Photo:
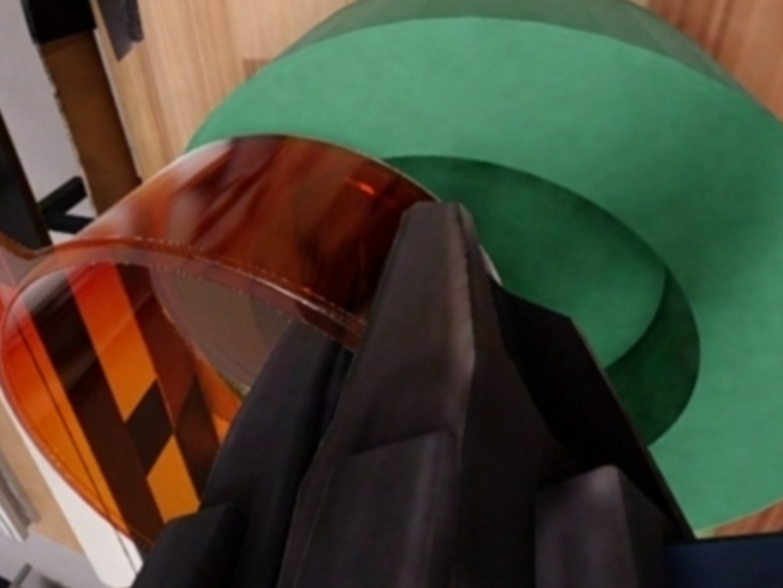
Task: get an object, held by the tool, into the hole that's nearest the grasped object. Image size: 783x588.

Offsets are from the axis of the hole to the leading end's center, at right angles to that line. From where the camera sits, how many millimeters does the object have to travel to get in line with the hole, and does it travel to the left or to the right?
27 mm, to the right
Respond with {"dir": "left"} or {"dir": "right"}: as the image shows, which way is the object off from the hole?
{"dir": "left"}
